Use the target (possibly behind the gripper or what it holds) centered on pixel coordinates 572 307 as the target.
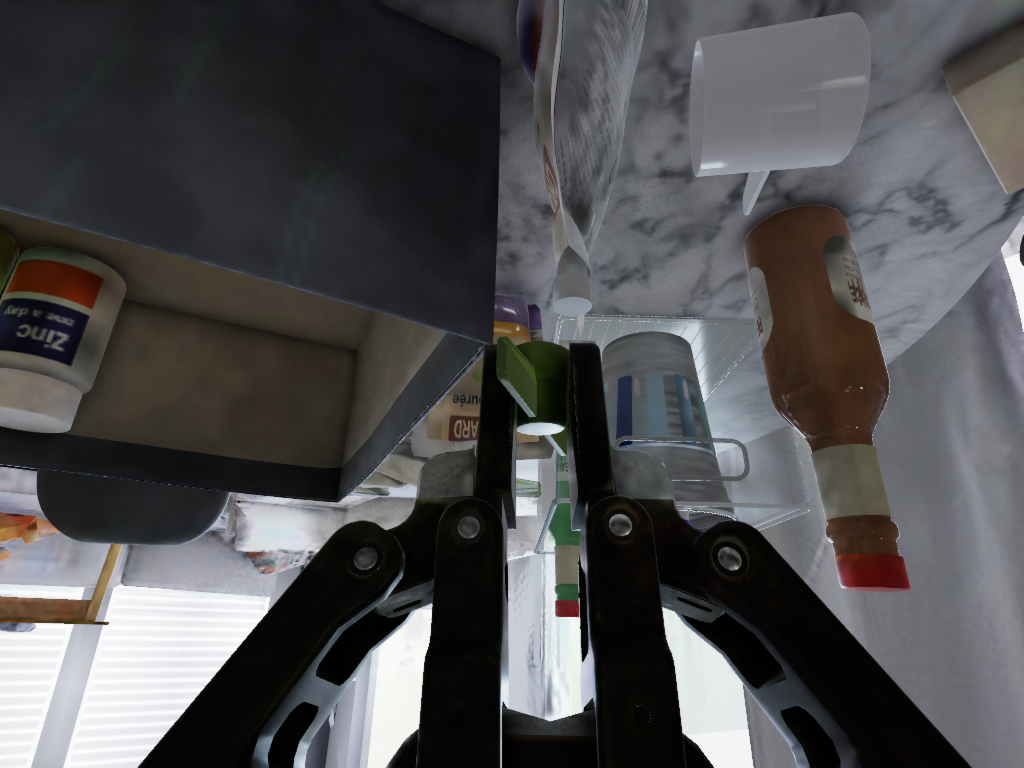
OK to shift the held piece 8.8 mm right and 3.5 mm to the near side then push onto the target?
Yes. It's already straight, so go ahead.
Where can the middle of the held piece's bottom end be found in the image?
(537,351)
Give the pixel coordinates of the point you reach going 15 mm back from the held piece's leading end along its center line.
(538,407)
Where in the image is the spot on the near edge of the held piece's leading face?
(536,336)
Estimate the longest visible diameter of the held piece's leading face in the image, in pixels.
68
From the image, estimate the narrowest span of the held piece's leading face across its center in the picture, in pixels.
28
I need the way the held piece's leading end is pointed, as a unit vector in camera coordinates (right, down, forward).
[0.01, -0.93, 0.36]
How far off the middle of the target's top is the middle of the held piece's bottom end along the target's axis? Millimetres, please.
10.7 mm
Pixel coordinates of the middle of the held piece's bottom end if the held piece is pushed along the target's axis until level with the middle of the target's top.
(538,314)
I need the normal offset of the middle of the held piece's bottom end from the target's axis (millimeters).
9.5
